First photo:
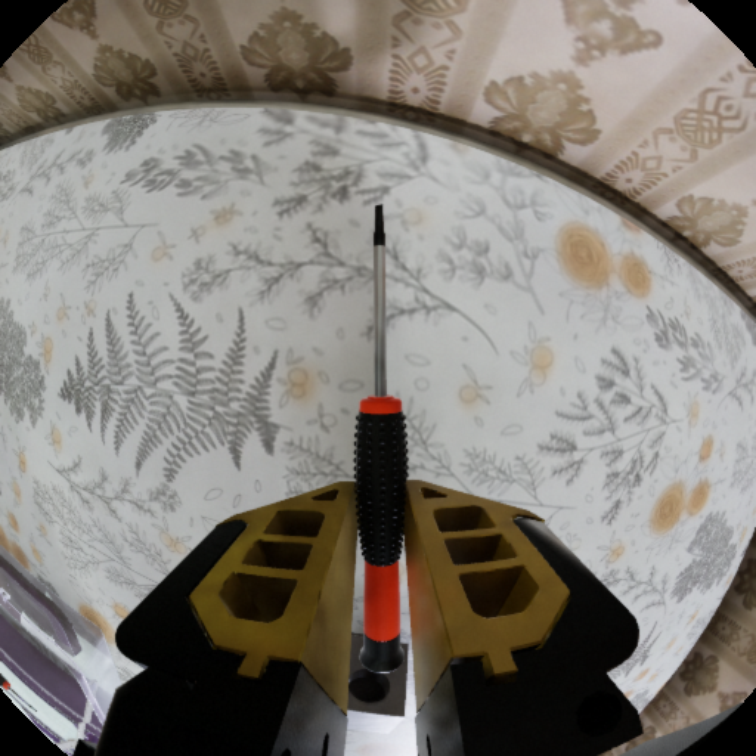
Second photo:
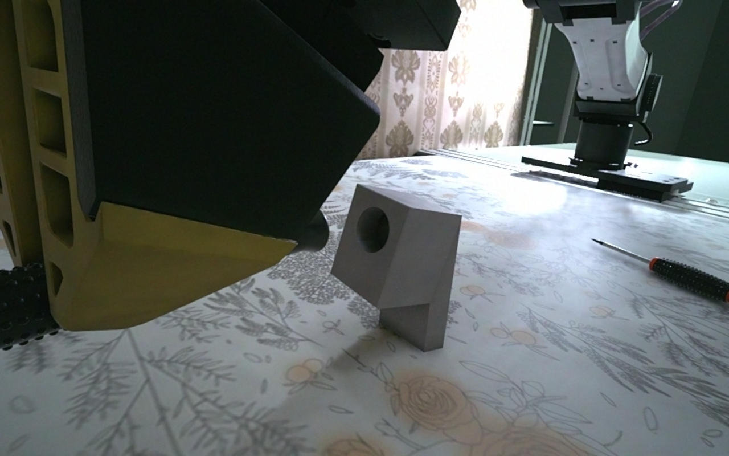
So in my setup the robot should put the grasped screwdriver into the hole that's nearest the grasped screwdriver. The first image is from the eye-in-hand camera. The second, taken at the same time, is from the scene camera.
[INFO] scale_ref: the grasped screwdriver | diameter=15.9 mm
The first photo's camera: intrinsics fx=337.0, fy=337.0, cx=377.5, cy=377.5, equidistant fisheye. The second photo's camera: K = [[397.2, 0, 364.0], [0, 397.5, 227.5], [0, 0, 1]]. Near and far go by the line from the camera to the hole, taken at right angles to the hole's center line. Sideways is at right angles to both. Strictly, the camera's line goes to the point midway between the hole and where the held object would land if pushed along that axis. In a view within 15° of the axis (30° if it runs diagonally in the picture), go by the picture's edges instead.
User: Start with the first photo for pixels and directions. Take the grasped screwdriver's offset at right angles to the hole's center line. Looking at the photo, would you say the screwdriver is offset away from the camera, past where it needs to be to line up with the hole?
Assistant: Yes
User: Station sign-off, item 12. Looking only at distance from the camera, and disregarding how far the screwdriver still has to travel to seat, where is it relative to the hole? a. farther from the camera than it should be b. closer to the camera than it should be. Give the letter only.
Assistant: a
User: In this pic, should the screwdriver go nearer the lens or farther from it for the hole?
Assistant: Nearer
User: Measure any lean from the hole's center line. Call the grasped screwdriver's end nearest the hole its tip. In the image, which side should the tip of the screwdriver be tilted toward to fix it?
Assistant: Left
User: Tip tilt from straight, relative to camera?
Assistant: 8° toward the camera.
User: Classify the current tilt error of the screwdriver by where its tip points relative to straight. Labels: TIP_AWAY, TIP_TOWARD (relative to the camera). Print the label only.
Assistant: TIP_TOWARD
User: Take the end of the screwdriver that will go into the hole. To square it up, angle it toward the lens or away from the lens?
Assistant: Away from the lens
